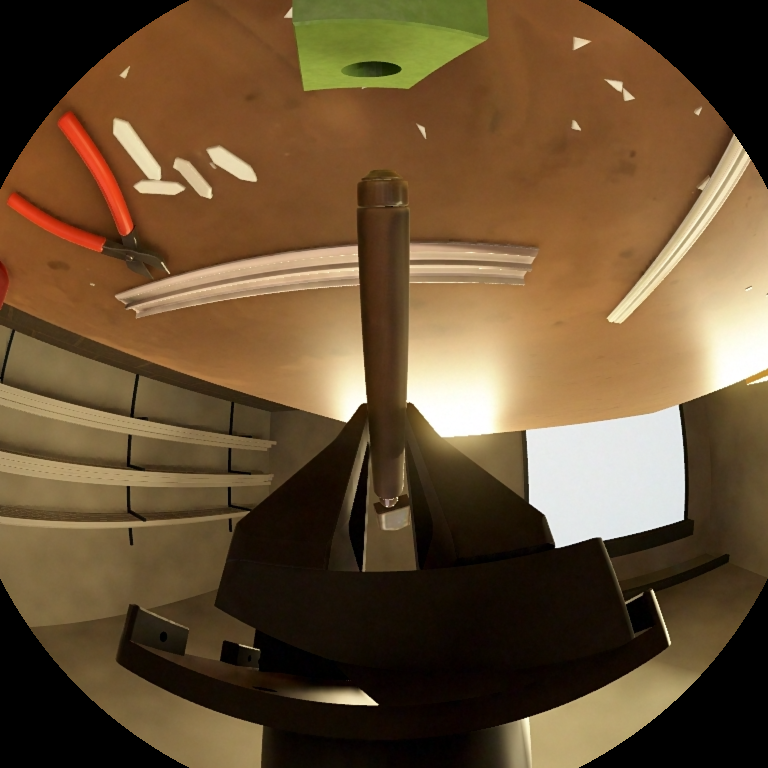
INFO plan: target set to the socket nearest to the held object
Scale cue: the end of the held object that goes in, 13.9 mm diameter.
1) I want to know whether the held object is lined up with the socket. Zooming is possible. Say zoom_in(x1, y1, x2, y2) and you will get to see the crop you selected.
zoom_in(230, 0, 580, 350)
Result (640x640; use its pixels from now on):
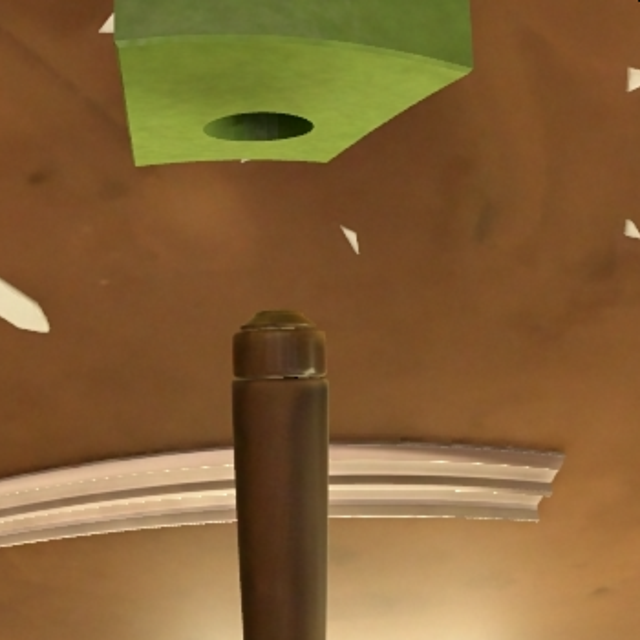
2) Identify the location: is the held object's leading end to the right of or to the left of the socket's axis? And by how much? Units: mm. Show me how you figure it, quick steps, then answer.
Leading end at (278, 311), socket at (258, 127)
Gap along the axis ≈ 30.4 mm
Pushed straight in, it lands at (273, 120)
Its miss has a component of 15.4 px right
Scale that way ≈ 7.35 px/mm
Offset = 15.4 / 7.35 = 2.1 mm
Answer: 2.1 mm right
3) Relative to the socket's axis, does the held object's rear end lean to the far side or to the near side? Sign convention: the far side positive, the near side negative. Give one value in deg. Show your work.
If it were straight, the held object would be seen about 91° from end-on
It's seen about 85° from end-on
Its rear end leans 91 - 85 = 6° to the near side, so its leading end points to the far side
Answer: -6
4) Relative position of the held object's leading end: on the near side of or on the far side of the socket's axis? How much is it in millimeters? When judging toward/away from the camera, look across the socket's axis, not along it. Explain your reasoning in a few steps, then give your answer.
Leading end at (278, 311), socket at (258, 127)
Gap along the axis ≈ 30.4 mm
Pushed straight in, it lands at (273, 120)
Its miss has a component of 7.5 px to the near side
Scale that way ≈ 1.95 px/mm
Offset = 7.5 / 1.95 = 3.8 mm
Answer: 3.8 mm to the near side
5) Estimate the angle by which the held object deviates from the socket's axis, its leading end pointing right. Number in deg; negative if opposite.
0
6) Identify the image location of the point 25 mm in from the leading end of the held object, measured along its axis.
(281, 473)
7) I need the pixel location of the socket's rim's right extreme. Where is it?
(314, 127)
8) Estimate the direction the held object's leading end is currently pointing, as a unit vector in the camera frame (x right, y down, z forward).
[-0.02, -0.81, -0.58]
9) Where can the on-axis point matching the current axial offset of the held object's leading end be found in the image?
(263, 311)
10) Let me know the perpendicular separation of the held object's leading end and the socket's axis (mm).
4.4
